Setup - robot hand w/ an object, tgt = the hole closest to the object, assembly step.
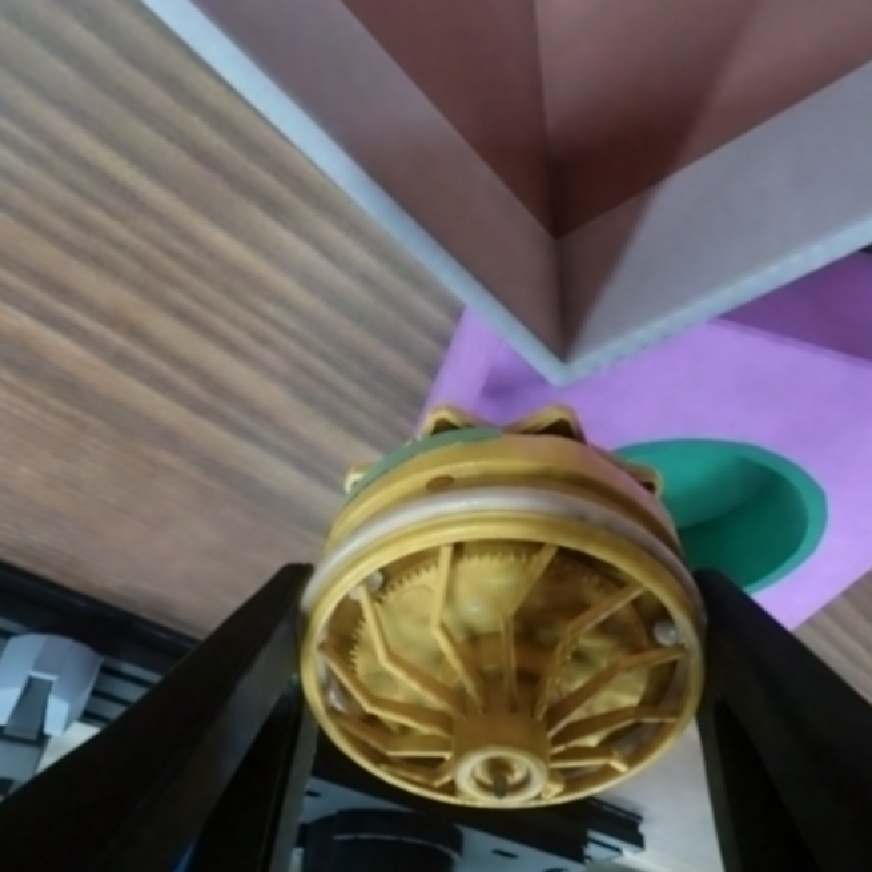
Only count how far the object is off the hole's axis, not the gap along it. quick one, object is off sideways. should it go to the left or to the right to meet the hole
to the right

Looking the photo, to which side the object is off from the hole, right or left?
Left

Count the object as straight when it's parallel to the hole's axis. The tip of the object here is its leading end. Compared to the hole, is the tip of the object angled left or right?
Left.

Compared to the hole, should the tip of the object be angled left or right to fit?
Right.

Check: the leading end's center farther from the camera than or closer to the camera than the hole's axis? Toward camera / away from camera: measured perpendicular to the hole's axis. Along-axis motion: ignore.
closer

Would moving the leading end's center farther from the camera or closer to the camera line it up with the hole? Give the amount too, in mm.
39.5 mm farther

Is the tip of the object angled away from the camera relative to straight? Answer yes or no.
yes

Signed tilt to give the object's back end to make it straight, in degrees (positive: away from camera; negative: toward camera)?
+16°
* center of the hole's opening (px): (668, 537)
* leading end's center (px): (503, 538)
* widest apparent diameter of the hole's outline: 276 px
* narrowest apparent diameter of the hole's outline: 152 px
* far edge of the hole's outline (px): (668, 605)
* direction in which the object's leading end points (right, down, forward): [0.02, -0.43, 0.90]
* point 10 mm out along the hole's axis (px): (677, 582)

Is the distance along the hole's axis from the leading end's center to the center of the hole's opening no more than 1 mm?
no
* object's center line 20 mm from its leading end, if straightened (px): (502, 674)
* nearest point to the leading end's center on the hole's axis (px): (689, 649)
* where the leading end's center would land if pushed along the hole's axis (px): (503, 421)
